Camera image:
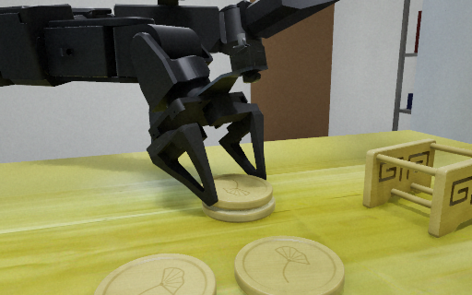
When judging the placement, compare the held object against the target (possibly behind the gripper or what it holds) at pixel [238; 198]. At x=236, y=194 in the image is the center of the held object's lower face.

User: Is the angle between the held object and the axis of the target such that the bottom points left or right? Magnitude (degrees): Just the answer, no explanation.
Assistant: 3° left
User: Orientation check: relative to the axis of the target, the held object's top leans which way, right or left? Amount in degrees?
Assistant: 3° right
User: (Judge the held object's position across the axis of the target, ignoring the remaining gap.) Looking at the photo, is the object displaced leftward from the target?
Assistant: Yes
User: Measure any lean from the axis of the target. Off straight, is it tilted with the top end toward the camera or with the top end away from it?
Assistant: Top toward
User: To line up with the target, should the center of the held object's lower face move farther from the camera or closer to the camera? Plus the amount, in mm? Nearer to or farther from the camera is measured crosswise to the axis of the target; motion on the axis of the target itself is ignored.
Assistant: Hard to tell from this view: probably between 14.0 mm closer and 2.0 mm closer. A closer look or another angle would help.
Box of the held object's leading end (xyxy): [200, 180, 272, 210]
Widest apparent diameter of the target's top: 73 px
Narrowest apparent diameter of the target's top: 29 px
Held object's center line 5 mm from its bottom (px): x=236, y=189
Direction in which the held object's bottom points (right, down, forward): [-0.03, 0.96, 0.28]
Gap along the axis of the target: 3.1 mm
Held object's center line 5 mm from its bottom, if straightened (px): x=236, y=189
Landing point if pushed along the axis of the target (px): x=236, y=196
